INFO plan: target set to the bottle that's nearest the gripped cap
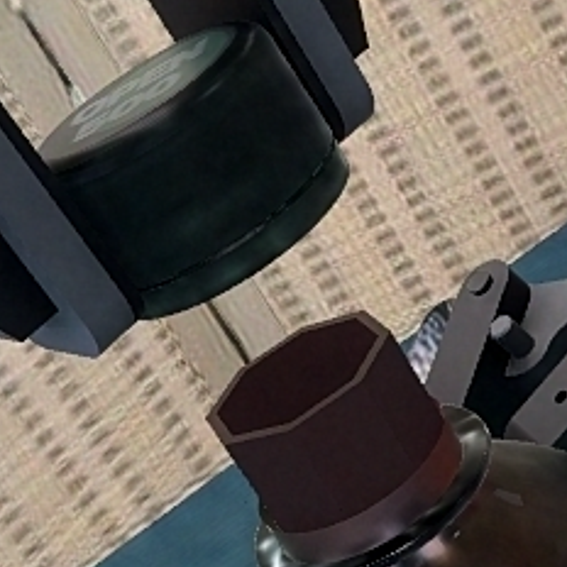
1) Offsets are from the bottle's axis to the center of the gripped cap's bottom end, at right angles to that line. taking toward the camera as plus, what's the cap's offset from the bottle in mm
+5 mm
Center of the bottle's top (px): [295, 375]
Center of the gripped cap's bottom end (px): [233, 235]
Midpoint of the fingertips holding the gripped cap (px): [172, 180]

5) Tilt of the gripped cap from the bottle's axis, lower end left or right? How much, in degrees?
Right, 1.5°
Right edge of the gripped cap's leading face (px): [347, 159]
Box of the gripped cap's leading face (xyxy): [119, 155, 351, 322]
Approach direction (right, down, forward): [0.49, 0.80, 0.35]
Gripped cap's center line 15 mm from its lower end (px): [158, 122]
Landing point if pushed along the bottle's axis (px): [323, 376]

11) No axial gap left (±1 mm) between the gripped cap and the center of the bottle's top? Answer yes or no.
No
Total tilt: 1.5°
